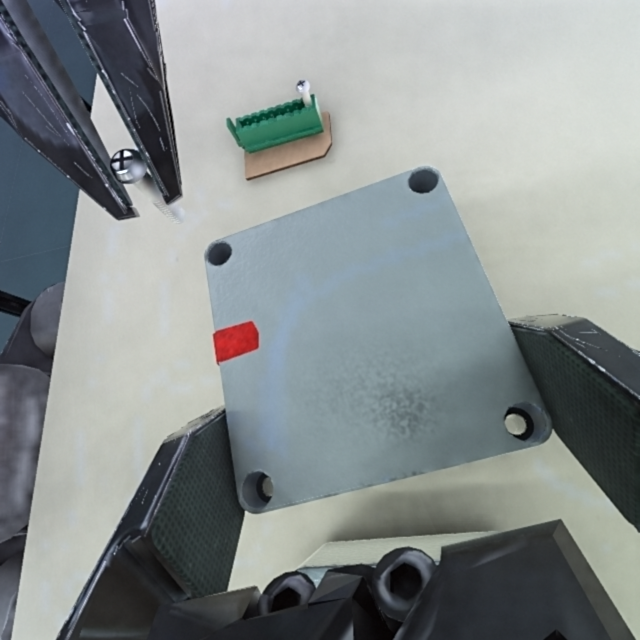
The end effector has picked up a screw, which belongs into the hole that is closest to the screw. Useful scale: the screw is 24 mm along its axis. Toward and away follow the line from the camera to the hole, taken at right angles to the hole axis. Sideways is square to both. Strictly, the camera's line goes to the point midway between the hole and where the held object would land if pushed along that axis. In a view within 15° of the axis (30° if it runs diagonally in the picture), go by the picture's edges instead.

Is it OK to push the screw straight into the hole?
Not yet. Swing the screw's tail end 9.2° away from the camera, pivoting on its leading end. Then guide it straight in.
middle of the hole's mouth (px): (219, 253)
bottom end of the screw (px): (180, 217)
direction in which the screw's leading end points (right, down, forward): [0.12, 0.22, 0.97]
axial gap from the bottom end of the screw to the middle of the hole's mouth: 20.6 mm
